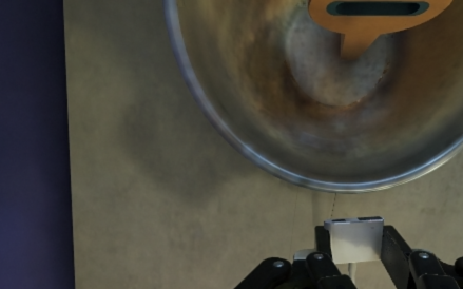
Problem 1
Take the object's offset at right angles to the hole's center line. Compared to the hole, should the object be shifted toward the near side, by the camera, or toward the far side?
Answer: Toward the near side, 4.9 mm.

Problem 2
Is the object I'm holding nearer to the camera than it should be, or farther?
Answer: It's farther than it should be.

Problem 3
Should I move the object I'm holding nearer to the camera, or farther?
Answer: I should move it nearer.

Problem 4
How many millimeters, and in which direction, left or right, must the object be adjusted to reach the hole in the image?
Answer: 6.6 mm, right

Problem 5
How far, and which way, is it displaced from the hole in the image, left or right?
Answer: 6.6 mm left
